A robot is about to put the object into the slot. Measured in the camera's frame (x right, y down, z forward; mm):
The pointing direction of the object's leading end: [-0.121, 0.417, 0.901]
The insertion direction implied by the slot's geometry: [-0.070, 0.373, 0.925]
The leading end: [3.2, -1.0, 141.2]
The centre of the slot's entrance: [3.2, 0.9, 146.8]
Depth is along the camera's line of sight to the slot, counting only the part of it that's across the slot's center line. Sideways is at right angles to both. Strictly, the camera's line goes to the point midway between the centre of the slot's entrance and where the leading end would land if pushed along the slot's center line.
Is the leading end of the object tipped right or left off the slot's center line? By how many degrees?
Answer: Left, 2.2 degrees
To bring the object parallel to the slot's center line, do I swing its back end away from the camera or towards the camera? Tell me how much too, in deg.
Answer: Towards, 3.5 degrees
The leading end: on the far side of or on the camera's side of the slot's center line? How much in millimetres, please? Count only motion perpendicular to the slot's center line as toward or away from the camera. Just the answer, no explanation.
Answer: 0 mm
